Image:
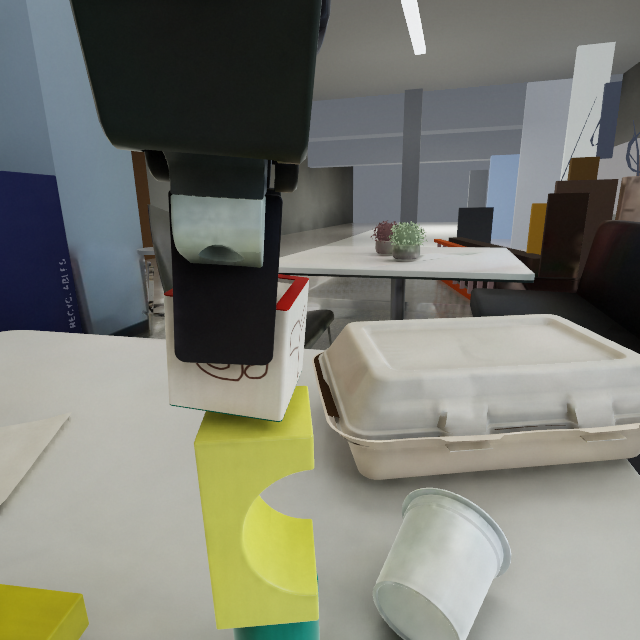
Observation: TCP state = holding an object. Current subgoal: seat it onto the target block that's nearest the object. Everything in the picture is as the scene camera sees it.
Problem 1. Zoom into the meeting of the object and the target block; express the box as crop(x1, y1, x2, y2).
crop(80, 210, 370, 500)
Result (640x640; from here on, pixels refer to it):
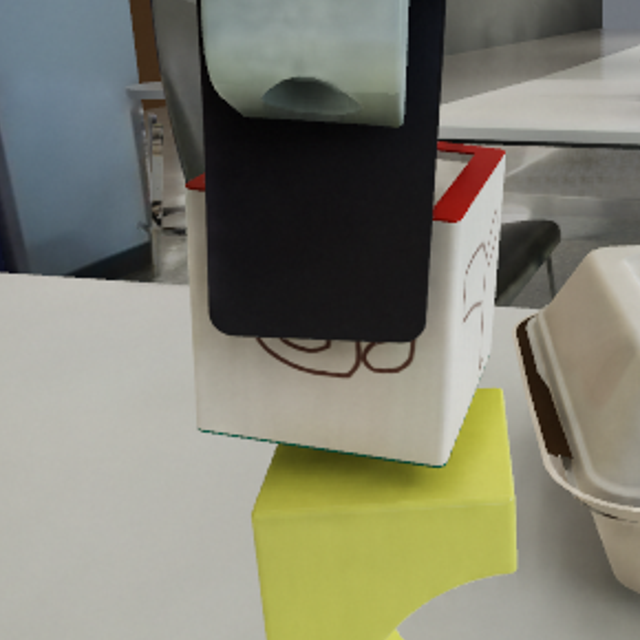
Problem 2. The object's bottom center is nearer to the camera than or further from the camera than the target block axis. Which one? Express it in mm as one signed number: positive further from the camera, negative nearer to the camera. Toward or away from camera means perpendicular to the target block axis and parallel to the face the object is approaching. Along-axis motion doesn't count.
6
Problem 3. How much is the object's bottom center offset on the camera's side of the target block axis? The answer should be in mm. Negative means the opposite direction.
-6
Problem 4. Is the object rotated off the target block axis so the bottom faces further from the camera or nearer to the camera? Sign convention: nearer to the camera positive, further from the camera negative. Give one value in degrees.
-6
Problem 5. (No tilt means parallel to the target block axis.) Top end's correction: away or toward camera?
away
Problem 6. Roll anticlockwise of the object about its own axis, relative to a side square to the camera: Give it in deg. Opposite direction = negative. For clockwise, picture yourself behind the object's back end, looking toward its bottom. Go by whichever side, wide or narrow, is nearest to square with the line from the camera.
-17
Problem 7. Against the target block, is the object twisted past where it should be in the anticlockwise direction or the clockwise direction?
clockwise
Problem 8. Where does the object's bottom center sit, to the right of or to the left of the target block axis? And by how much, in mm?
4 mm left
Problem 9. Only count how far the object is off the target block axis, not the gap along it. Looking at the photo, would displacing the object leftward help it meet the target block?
No
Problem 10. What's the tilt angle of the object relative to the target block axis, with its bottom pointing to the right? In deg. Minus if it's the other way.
-5
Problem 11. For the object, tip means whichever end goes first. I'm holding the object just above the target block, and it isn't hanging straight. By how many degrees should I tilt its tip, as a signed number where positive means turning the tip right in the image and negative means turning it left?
5°
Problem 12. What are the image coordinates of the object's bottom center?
(358, 387)
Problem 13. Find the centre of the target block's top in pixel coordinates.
(392, 440)
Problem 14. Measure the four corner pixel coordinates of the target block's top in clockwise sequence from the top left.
(293, 395), (503, 385), (516, 496), (246, 511)
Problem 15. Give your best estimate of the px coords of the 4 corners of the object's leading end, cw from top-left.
(291, 323), (491, 351), (444, 470), (193, 431)
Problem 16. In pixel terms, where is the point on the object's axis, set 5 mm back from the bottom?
(358, 352)
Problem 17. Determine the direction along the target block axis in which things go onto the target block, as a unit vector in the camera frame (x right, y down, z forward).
[0.02, 0.96, 0.27]
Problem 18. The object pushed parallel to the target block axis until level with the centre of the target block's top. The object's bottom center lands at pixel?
(360, 422)
